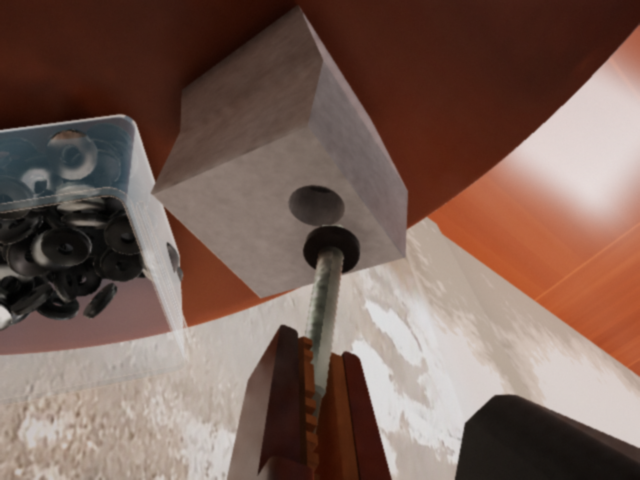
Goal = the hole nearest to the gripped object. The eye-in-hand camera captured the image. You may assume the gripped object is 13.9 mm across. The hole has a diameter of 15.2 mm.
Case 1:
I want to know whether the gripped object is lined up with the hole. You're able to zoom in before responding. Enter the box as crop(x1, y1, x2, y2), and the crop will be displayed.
crop(160, 90, 500, 430)
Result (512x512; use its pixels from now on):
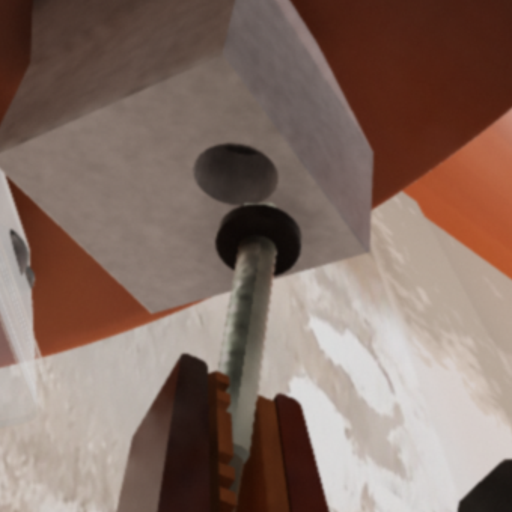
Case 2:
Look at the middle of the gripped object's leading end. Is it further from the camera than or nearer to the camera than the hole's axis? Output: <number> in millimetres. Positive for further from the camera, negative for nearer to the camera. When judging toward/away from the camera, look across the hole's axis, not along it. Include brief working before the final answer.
Leading end at (261, 220), hole at (235, 175)
Gap along the axis ≈ 11.5 mm
Pushed straight in, it lands at (269, 172)
Its miss has a component of 8.6 px nearer to the camera
Scale that way ≈ 4.02 px/mm
Offset = 8.6 / 4.02 = 2.1 mm
Answer: -2.1
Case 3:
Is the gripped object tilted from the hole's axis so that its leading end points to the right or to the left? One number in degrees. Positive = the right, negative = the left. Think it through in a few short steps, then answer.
Leading end at (261, 220)
30 mm back along its center line: (240, 362)
If it were straight, that would be at (238, 373)
The difference has a component of 0.1 px to the right
At about 7.05 px/mm, that's 0.1 / 7.05 = 0.0 mm
Its rear end leans asin(0.0 / 30) = 0° that way
Answer: 0
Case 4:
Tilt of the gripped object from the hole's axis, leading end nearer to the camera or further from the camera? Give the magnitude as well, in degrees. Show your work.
If it were straight, the gripped object would be seen about 48° from end-on
It's seen about 42° from end-on
Its rear end leans 48 - 42 = 6° nearer to the camera, so its leading end points further from the camera
Answer: 6 deg further
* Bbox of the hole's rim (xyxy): [193, 143, 278, 205]
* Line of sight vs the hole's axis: 45 deg
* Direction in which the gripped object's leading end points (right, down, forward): [0.12, -0.67, 0.73]
